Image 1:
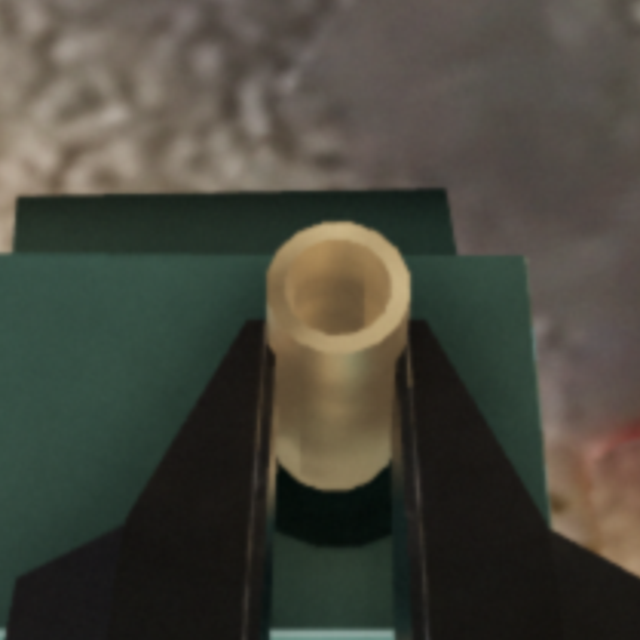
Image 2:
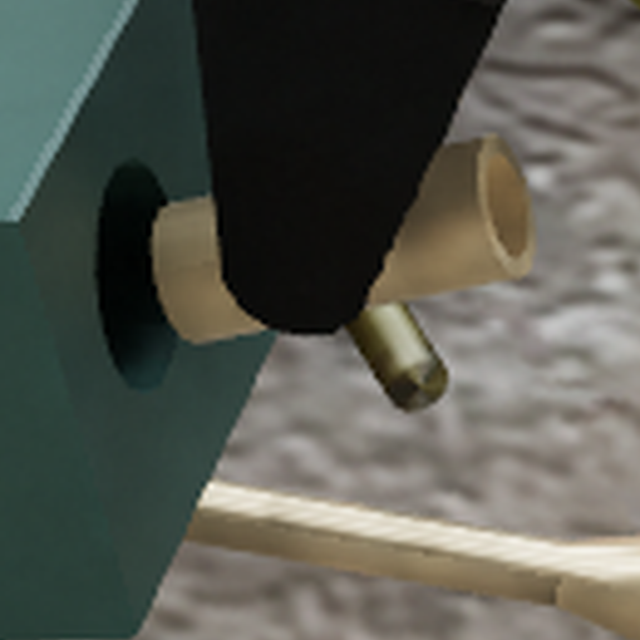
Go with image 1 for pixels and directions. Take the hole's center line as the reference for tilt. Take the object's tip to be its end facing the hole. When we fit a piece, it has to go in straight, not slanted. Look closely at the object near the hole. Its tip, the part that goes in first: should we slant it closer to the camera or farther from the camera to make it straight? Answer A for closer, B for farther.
A

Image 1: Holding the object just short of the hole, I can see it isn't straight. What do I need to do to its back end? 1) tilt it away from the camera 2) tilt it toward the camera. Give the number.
1

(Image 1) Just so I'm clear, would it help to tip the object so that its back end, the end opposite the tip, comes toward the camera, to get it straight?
No
